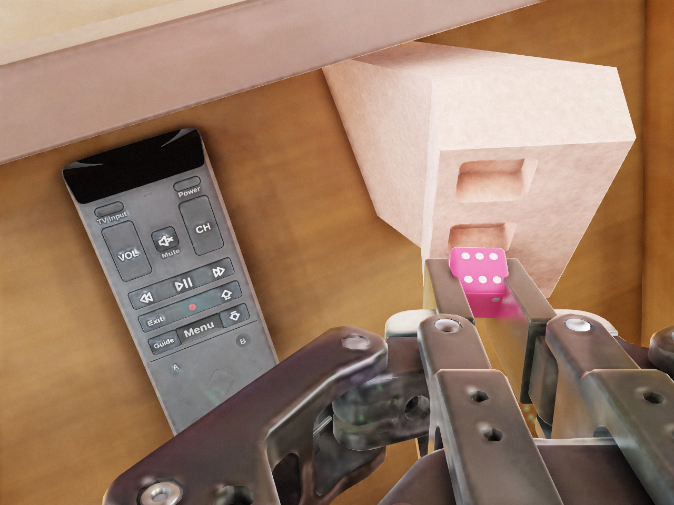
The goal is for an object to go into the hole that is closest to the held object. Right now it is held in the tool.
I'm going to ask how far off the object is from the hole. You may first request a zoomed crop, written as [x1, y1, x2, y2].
[370, 190, 560, 380]
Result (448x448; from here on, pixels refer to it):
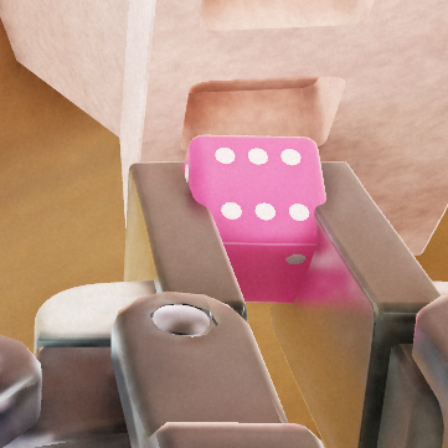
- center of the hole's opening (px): (259, 116)
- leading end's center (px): (242, 166)
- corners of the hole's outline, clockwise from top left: (189, 81), (348, 75), (324, 148), (179, 153)
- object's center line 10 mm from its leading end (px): (252, 242)
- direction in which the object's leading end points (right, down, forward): [0.02, -0.81, 0.58]

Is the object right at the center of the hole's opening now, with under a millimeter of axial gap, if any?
no
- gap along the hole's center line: 8.0 mm
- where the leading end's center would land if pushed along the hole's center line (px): (235, 104)
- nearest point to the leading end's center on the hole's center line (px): (267, 178)

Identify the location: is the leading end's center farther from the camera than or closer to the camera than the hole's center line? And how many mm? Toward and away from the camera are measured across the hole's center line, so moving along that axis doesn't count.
3.6 mm closer

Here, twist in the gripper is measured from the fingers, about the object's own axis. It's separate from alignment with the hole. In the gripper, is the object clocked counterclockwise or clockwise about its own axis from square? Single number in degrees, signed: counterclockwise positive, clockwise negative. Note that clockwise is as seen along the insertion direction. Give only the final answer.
-1.6

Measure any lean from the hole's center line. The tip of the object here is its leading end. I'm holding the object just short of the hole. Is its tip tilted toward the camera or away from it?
Away from the camera.

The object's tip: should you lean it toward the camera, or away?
toward

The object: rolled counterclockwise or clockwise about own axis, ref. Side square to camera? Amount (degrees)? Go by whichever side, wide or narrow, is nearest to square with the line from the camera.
14.6° clockwise

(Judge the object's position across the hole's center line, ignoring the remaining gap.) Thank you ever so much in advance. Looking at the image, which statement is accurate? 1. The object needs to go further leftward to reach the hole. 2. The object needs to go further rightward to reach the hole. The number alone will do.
2

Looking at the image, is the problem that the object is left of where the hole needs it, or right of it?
It's left of it.

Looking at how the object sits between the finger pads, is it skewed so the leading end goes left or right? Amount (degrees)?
0.9° right

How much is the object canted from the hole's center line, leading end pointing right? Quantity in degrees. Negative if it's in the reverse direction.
-0.9

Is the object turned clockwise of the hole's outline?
Yes.

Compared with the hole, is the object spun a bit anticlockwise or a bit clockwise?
clockwise
